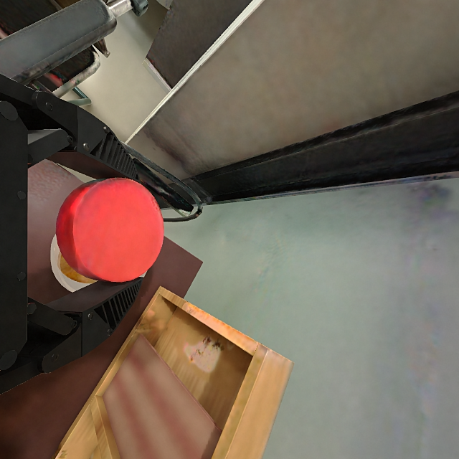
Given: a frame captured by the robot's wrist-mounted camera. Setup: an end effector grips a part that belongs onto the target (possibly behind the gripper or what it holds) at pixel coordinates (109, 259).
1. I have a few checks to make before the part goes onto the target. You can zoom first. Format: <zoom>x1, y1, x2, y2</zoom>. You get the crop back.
<zoom>0, 70, 260, 330</zoom>
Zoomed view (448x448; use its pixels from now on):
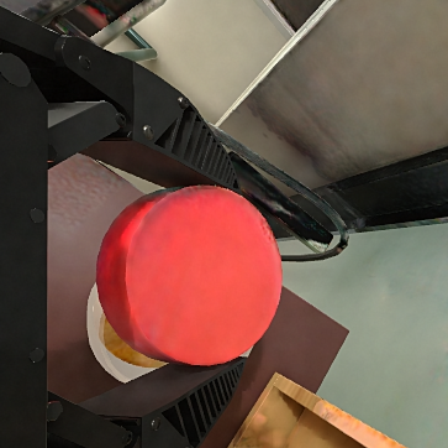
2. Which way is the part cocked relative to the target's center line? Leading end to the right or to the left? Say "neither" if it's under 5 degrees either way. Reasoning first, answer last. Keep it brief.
Leading end at [195, 275]
10 mm back along its center line: [211, 275]
If it were straight, that would be at [200, 276]
The difference has a component of 11.5 px to the right
At about 2.71 px/mm, that's 11.5 / 2.71 = 4.2 mm
Its back end leans asin(4.2 / 10) = 25° that way, so its leading end points to the left
So: Left
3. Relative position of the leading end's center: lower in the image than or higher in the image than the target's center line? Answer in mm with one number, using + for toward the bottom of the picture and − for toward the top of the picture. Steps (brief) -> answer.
Leading end at [195, 275], target at [188, 326]
Gap along the axis ≈ 16.9 mm
Pushed straight on, it lands at [186, 274]
Its miss has a component of 52.0 px toward the top of the picture
Scale that way ≈ 2.19 px/mm
Offset = 52.0 / 2.19 = 23.7 mm
So: -23.7
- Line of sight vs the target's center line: 14 degrees
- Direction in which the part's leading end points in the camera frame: [-0.91, 0.01, 0.42]
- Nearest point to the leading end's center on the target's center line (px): [196, 331]
